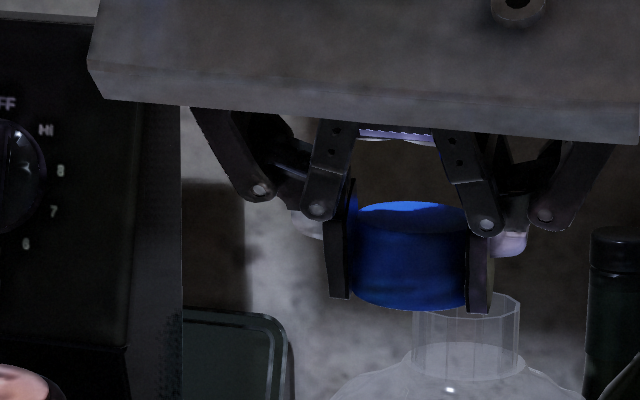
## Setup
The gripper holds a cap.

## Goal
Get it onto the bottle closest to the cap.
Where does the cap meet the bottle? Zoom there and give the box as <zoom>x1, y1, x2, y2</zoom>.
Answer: <zoom>250, 20, 630, 400</zoom>
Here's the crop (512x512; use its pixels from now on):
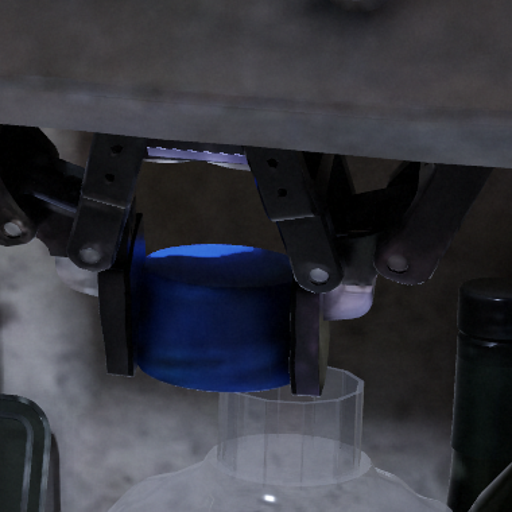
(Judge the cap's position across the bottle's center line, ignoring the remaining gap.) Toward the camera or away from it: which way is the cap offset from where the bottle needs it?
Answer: Toward
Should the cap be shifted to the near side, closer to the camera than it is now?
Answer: No
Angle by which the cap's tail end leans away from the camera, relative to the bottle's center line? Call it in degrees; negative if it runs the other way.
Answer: -1.0
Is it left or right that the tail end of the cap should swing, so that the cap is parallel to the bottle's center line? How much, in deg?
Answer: 1.0° left
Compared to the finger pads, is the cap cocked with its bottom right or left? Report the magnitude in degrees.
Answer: 0.2° right
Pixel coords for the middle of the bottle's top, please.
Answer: (292, 382)
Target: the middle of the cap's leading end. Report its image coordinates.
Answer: (220, 367)
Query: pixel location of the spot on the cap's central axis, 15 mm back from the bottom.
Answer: (223, 309)
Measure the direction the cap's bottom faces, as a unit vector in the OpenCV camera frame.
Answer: [-0.03, 0.97, 0.26]
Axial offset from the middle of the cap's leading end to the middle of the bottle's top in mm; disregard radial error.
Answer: 5.3 mm
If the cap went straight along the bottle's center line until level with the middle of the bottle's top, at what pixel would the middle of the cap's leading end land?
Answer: (220, 388)
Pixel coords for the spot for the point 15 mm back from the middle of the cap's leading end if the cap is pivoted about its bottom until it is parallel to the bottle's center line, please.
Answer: (222, 309)
